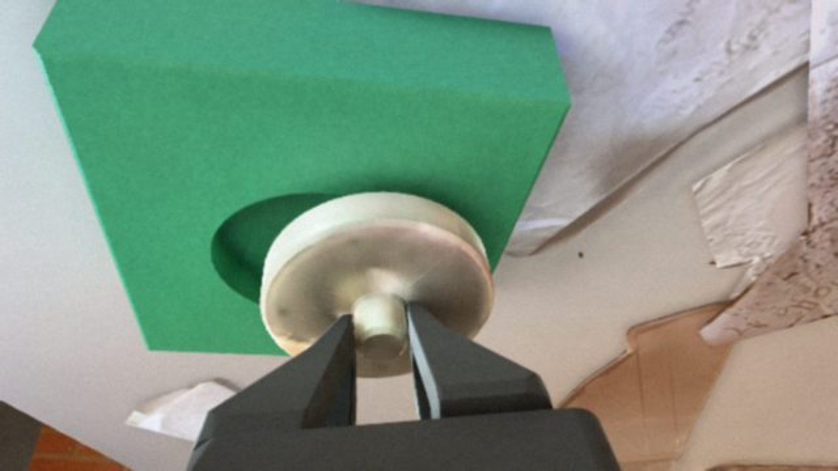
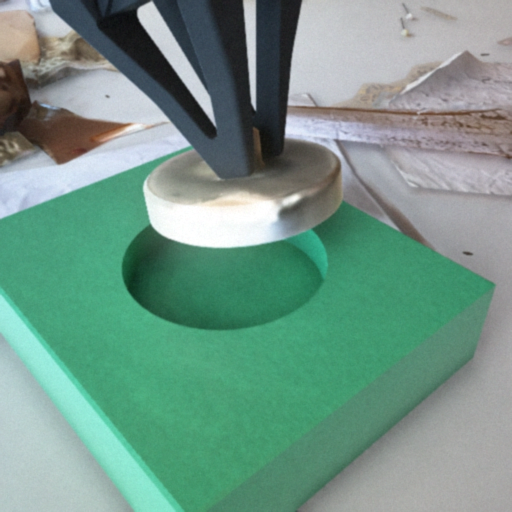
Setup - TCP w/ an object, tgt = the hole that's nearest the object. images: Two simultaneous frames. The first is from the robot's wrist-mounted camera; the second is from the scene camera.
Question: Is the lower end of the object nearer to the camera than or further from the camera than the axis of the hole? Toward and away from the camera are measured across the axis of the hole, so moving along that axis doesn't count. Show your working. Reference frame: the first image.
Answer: The first image: leading end at (377, 277), hole at (322, 263)
The second image: leading end at (246, 204), hole at (225, 257)
Let g be the gap along the axis, d the offset away from the first image's camera, and s the offset to the right in the first image
s ≈ 17.7 mm
In the first image it looks 3.3 mm out along the axis: 0.82 g + 0.57 d - 0.03 s = 3.3
In the second image it looks 18.7 mm out along the axis: 0.79 g - 0.47 d + 0.4 s = 18.7
Solving: g = 10.1 mm, d = -7.8 mm
Final answer: Nearer

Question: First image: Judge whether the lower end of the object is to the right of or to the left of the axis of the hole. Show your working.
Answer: Leading end at (377, 277), hole at (322, 263)
Gap along the axis ≈ 10.1 mm
Pushed straight in, it lands at (377, 251)
Its miss has a component of 54.8 px to the right
Scale that way ≈ 3.1 px/mm
Offset = 54.8 / 3.1 = 17.7 mm
Final answer: Right

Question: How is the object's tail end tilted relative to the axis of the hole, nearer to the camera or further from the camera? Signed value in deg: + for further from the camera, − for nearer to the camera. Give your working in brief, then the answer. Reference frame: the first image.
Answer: If it were straight, the object would be seen about 57° from end-on
It's seen about 45° from end-on
Its tail end leans 57 - 45 = 12° nearer to the camera, so its leading end points further from the camera
Final answer: -12

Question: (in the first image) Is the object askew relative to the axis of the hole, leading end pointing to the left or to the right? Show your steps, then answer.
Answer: Leading end at (377, 277)
20 mm back along its center line: (380, 327)
If it were straight, that would be at (377, 334)
The difference has a component of 2.7 px to the right
At about 3.45 px/mm, that's 2.7 / 3.45 = 0.8 mm
Its tail end leans asin(0.8 / 20) = 2° that way, so its leading end points to the left
Final answer: Left

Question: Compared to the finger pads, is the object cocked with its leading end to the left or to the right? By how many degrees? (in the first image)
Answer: 1 degree left
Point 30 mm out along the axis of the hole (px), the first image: (316, 346)
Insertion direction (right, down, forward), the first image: [-0.04, -0.80, 0.61]
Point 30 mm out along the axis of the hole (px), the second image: (221, 182)
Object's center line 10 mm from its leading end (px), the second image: (242, 178)
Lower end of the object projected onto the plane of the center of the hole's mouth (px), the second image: (246, 227)

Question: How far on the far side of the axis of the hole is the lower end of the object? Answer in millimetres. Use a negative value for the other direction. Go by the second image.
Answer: 17.7

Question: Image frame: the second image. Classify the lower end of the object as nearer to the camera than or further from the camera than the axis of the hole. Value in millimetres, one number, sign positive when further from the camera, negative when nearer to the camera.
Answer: 17.7
